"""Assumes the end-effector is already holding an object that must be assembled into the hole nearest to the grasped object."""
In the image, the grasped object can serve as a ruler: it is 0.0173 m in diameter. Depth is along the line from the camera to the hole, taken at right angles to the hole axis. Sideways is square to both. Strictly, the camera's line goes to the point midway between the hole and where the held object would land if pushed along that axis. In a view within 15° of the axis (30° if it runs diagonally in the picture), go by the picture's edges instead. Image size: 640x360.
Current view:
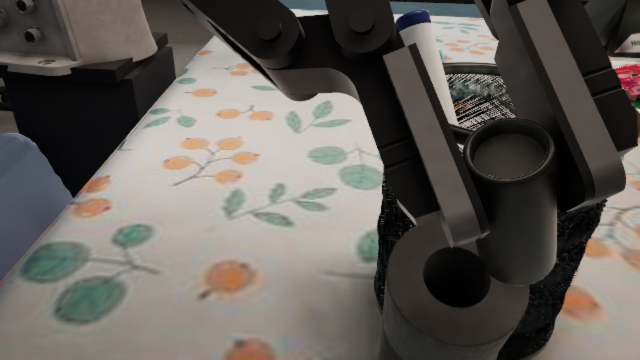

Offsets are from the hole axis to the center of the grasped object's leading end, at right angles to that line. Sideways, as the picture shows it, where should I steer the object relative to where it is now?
Further left
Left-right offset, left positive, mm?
-10.9 mm
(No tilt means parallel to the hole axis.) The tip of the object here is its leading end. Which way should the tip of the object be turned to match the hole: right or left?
Left
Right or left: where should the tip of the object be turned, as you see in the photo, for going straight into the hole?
left
